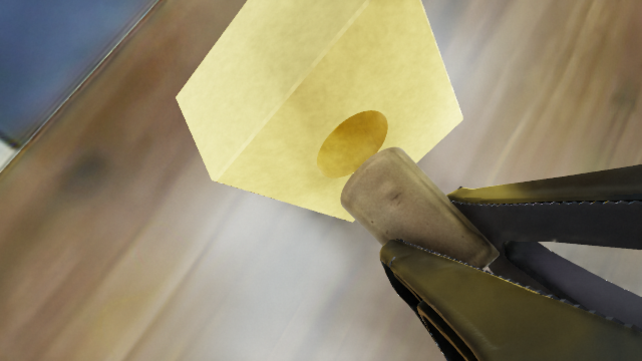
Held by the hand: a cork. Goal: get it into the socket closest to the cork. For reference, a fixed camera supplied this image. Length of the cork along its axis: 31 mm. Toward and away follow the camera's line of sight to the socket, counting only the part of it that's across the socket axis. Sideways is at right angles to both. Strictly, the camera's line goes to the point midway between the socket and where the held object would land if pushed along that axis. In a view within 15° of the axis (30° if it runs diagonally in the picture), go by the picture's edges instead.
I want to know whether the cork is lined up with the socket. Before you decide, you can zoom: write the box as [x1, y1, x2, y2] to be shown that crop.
[270, 50, 490, 270]
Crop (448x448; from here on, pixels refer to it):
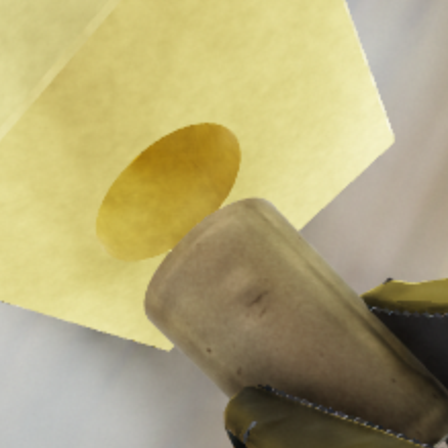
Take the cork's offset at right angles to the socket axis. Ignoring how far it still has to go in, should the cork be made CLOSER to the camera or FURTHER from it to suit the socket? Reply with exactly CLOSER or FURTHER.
FURTHER
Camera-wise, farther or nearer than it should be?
Nearer
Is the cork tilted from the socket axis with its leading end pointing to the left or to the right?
Left
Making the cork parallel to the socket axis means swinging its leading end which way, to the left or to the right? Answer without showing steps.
Right
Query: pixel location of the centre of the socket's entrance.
(170, 197)
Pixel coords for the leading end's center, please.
(209, 263)
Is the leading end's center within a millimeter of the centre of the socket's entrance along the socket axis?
No
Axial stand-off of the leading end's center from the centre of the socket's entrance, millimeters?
12 mm
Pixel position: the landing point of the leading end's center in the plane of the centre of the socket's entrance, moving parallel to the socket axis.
(156, 202)
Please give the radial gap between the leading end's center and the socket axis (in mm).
2 mm
